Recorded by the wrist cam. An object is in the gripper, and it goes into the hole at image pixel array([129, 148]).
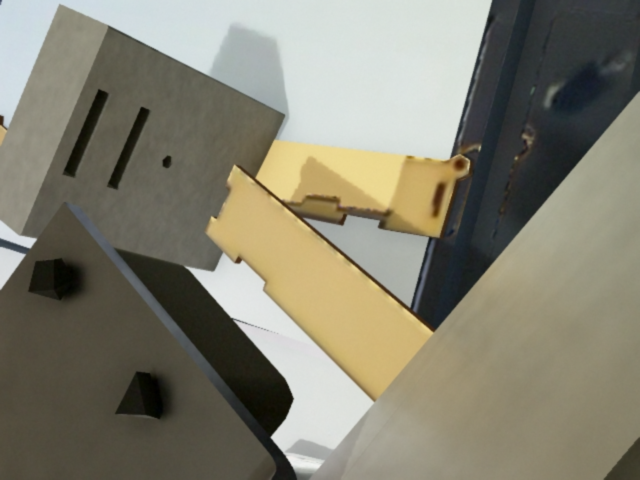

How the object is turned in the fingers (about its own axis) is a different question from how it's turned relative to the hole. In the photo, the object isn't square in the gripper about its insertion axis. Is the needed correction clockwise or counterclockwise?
Clockwise
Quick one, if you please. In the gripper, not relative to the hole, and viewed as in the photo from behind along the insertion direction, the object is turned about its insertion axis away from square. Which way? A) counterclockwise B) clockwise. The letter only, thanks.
A
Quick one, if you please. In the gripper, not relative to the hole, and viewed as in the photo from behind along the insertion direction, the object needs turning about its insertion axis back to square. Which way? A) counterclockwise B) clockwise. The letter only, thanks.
B
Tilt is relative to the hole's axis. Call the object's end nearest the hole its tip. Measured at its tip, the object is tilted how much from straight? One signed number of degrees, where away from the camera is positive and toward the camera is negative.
+4°
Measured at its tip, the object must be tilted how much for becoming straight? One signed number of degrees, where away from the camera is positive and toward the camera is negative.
-4°
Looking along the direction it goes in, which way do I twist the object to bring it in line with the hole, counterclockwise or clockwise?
Twist it 9° clockwise.
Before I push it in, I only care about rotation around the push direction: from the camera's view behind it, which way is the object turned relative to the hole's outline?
Counterclockwise
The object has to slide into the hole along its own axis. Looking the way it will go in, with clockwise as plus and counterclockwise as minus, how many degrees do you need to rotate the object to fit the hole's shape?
+9°
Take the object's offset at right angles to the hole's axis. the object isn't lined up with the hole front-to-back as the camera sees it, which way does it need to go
forward, toward the camera
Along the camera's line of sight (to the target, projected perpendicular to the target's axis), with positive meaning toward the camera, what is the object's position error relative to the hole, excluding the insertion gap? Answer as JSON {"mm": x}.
{"mm": -19.3}
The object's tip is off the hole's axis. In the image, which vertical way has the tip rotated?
Up
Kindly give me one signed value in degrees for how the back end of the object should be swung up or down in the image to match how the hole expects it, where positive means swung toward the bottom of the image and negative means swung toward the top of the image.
-9°
